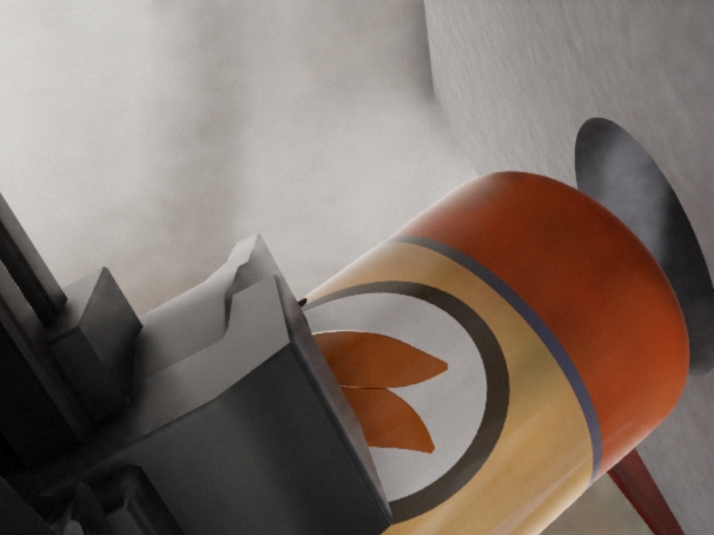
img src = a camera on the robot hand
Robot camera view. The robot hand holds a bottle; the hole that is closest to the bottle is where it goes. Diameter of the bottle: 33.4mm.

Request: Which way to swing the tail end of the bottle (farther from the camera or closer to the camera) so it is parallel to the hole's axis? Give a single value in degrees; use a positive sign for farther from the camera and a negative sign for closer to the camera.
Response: 22

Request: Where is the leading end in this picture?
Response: [573, 288]

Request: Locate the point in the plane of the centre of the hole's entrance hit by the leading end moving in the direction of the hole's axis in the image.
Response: [687, 240]

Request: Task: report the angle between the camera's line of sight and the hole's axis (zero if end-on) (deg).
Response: 71

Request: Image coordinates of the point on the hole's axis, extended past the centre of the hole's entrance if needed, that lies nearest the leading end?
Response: [540, 289]

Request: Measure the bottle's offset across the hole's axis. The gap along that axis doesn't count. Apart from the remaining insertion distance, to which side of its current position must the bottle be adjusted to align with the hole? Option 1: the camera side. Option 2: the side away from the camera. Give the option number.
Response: 2

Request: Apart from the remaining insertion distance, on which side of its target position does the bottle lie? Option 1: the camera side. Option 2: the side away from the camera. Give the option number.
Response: 1

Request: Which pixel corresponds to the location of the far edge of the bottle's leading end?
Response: [510, 325]

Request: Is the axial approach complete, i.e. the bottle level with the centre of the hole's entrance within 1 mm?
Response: No

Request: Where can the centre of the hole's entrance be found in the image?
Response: [640, 247]

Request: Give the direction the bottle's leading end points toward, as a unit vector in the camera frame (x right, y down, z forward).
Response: [0.77, -0.55, 0.33]

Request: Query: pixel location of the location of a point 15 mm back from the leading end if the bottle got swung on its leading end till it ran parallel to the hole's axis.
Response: [447, 340]

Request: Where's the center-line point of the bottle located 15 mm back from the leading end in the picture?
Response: [479, 364]
